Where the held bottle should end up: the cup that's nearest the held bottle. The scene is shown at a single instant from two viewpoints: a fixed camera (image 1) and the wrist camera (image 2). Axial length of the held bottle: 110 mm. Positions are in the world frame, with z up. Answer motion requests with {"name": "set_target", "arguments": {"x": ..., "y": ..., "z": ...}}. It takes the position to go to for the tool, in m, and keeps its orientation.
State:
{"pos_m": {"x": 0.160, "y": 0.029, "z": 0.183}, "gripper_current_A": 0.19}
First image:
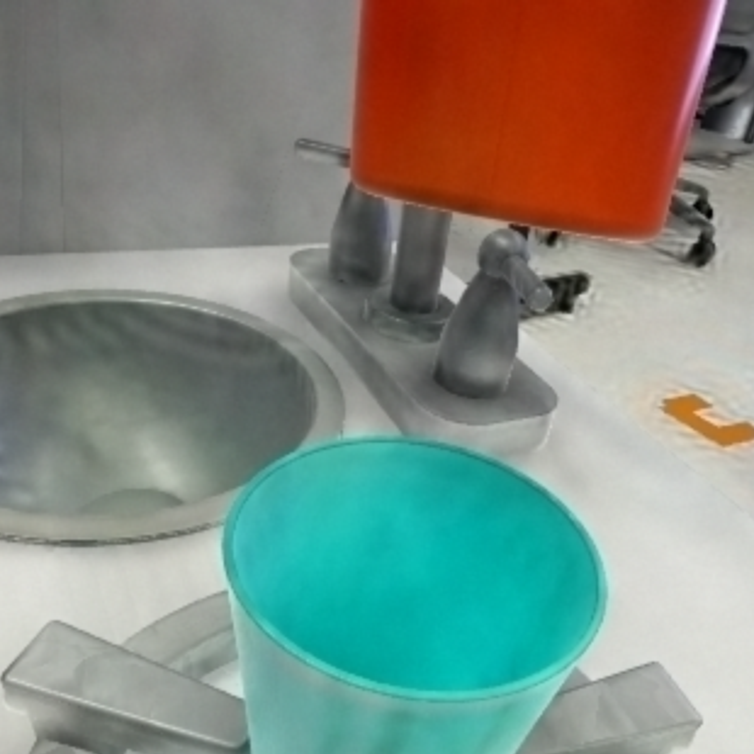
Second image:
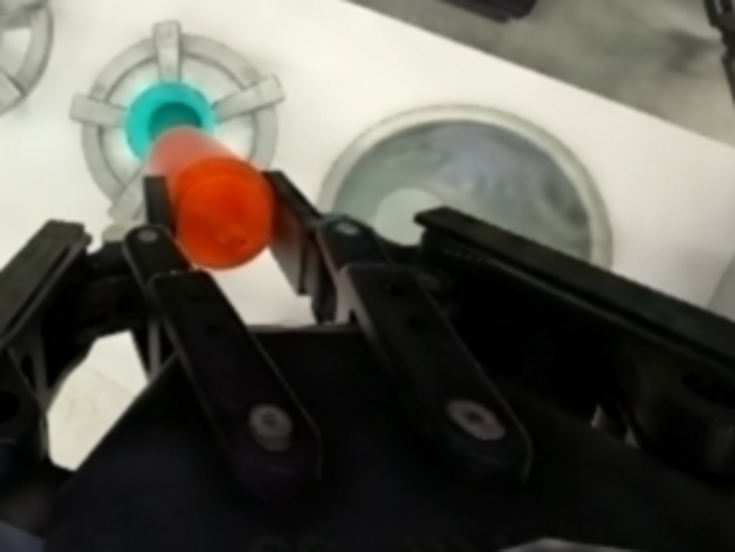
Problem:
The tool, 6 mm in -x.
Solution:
{"name": "set_target", "arguments": {"x": 0.154, "y": 0.029, "z": 0.183}}
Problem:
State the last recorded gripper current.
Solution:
0.19 A
